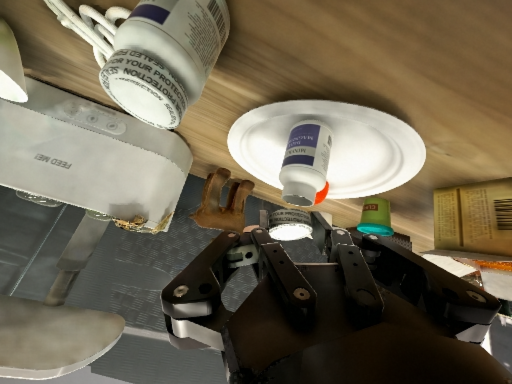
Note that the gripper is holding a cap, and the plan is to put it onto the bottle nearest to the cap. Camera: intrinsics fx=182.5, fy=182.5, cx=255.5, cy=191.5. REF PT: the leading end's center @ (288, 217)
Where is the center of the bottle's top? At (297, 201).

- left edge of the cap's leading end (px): (267, 218)
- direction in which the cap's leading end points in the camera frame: [-0.01, -0.83, 0.56]
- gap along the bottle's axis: 18.7 mm
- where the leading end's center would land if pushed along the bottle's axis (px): (292, 199)
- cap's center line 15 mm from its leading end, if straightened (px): (284, 233)
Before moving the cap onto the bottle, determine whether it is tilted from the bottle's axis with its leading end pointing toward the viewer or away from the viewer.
away
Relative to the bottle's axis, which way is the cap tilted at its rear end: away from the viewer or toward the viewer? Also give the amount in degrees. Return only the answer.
toward, 15 deg
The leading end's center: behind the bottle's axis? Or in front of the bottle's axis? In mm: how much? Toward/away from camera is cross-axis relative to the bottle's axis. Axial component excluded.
Can't tell exactly from this view: somewhere between 14.0 mm in front and 0.0 mm. A closer look or another angle would help.
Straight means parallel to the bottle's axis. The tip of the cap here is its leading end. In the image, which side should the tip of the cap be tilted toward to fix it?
Right
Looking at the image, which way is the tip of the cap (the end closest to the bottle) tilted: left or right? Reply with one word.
left
